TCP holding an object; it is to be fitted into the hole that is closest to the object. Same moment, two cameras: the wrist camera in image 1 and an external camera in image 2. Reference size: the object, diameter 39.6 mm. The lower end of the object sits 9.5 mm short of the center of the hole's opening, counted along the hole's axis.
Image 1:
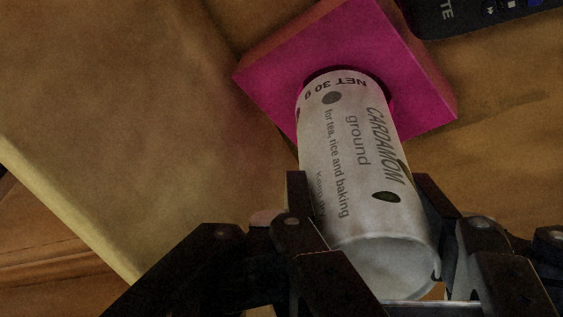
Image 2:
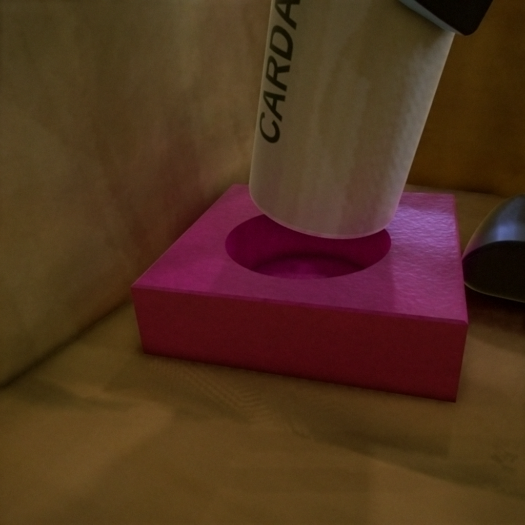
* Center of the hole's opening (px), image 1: [343, 106]
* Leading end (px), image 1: [339, 108]
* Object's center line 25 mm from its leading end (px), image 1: [347, 143]
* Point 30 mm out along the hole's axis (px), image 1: [335, 149]
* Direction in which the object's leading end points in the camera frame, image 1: [-0.02, -0.65, 0.76]
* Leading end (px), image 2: [320, 199]
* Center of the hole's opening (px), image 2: [306, 238]
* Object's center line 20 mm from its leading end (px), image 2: [336, 128]
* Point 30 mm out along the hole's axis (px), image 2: [305, 127]
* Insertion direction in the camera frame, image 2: [0.05, 0.88, 0.46]
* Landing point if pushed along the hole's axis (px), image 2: [320, 231]
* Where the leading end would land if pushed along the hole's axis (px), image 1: [342, 95]
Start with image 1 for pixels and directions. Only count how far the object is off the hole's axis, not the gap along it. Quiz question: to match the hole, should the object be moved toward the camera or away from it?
Away from it
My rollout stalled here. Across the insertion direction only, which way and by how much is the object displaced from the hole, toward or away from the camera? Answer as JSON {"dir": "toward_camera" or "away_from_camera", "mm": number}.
{"dir": "toward_camera", "mm": 5.8}
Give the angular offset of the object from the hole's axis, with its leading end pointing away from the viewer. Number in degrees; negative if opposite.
5
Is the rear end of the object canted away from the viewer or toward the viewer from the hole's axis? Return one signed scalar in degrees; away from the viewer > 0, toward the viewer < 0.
-5
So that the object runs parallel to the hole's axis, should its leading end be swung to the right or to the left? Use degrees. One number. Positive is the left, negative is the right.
-13
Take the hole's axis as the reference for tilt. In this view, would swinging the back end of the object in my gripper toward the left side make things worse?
No
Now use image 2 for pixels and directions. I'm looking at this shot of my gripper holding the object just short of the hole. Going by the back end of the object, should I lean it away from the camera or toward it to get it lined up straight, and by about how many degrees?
Away from the camera, 8°
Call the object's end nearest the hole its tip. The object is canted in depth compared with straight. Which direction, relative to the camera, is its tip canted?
Away from the camera
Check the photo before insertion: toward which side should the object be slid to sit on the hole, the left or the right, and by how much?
The left, 3.9 mm
